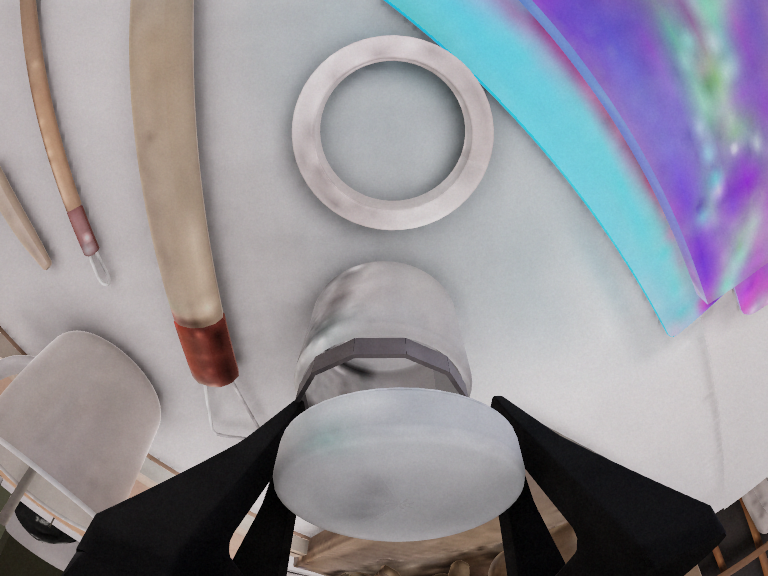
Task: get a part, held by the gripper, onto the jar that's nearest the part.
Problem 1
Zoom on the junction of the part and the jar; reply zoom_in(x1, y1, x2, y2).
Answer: zoom_in(230, 166, 640, 576)
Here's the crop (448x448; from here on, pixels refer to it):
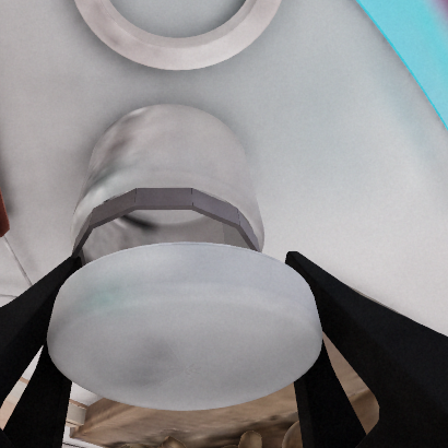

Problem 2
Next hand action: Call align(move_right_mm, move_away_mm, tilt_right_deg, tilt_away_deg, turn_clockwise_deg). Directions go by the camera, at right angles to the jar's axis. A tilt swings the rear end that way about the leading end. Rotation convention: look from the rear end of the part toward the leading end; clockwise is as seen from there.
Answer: align(-4.9, 7.5, 0, -1, 0)
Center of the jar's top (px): (165, 274)
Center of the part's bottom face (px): (184, 328)
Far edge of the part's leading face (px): (182, 379)
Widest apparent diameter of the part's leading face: 259 px
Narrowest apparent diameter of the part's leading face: 137 px
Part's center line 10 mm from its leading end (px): (184, 366)
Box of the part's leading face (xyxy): [55, 242, 314, 379]
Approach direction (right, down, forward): [0.02, -0.51, 0.86]
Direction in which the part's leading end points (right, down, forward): [0.02, -0.52, 0.86]
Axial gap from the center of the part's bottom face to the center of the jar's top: 22.9 mm
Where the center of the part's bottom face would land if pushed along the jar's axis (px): (183, 257)
